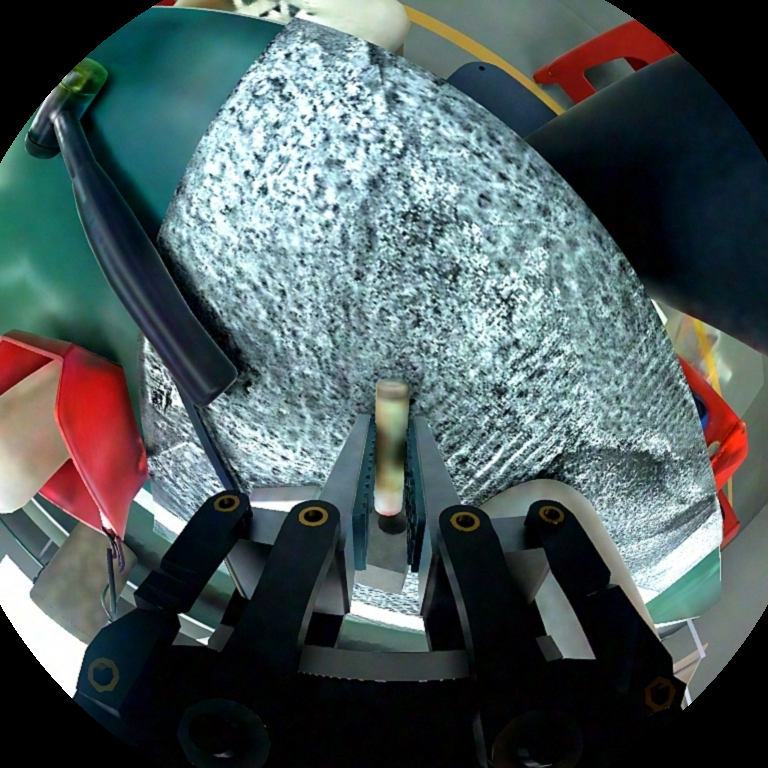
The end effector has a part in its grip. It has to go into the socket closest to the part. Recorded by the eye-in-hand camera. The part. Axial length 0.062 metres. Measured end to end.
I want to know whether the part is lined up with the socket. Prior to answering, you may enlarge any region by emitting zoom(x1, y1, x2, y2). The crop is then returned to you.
zoom(290, 410, 440, 560)
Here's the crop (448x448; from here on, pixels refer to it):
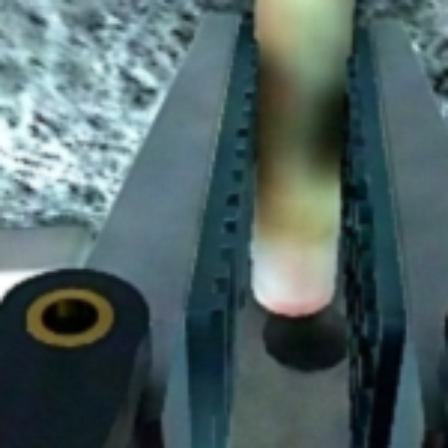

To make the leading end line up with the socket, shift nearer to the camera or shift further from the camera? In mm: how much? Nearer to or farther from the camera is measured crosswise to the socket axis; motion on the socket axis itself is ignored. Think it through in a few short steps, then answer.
Leading end at (293, 293), socket at (308, 335)
Gap along the axis ≈ 1.9 mm
Pushed straight in, it lands at (292, 301)
Its miss has a component of 33.3 px further from the camera
Scale that way ≈ 4.95 px/mm
Offset = 33.3 / 4.95 = 6.7 mm
Final answer: nearer, 6.7 mm

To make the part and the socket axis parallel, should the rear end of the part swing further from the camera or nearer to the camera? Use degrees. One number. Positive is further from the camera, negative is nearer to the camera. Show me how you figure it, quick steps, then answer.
Leading end at (293, 293)
30 mm back along its center line: (299, 134)
If it were straight, that would be at (299, 152)
The difference has a component of 20.3 px further from the camera
At about 4.75 px/mm, that's 20.3 / 4.75 = 4.3 mm
Its rear end leans asin(4.3 / 30) = 8° that way, so its leading end points nearer to the camera
Final answer: -8

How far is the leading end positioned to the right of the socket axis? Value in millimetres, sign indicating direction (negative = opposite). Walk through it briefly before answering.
Leading end at (293, 293), socket at (308, 335)
Gap along the axis ≈ 1.9 mm
Pushed straight in, it lands at (292, 301)
Its miss has a component of 17.4 px to the left
Scale that way ≈ 6.49 px/mm
Offset = 17.4 / 6.49 = 2.7 mm
Final answer: -2.7
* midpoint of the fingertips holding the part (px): (300, 104)
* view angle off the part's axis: 48 degrees
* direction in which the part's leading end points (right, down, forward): [-0.02, 0.95, 0.32]
